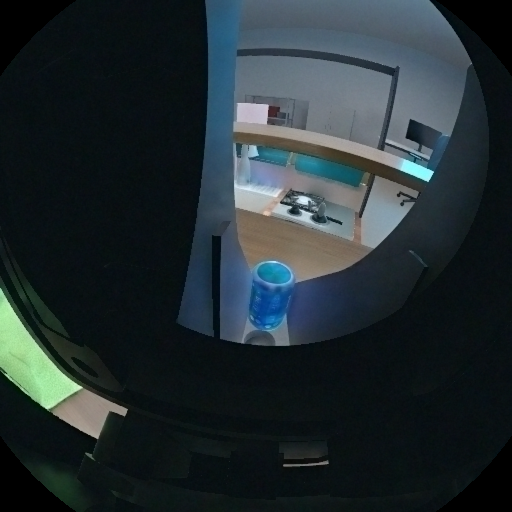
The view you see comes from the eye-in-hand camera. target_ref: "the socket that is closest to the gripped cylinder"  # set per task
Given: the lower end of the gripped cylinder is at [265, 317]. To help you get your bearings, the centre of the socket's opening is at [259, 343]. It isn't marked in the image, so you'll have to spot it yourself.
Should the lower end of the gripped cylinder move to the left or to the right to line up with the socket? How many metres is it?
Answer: left, 0.0002 m
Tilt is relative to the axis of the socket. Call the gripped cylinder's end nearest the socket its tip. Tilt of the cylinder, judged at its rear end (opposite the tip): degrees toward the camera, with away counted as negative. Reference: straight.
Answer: -4°
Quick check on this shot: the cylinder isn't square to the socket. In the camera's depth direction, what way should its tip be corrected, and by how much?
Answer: Away from the camera, 4°
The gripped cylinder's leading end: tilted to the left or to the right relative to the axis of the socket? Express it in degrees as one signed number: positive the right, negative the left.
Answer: -1
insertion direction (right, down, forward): [-0.07, 0.76, 0.65]
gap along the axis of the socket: 0.0344 m
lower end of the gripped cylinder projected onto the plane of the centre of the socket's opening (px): [260, 343]
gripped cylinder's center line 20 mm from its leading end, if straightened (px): [269, 296]
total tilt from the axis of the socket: 4 degrees
